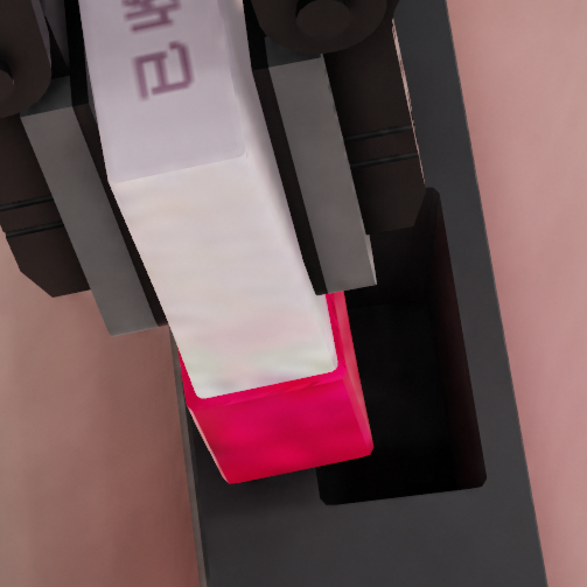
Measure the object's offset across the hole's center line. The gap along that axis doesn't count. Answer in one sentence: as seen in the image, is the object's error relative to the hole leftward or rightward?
Its error is leftward.
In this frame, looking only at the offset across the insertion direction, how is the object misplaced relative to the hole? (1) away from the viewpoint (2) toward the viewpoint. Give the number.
2
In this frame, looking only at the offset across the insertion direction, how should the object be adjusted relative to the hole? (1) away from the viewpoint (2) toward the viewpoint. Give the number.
1
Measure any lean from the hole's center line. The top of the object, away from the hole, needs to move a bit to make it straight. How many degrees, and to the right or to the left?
9.9° to the right
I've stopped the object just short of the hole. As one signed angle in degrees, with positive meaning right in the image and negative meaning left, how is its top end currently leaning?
-9.9°
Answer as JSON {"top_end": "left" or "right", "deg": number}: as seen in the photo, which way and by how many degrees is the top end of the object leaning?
{"top_end": "left", "deg": 9.9}
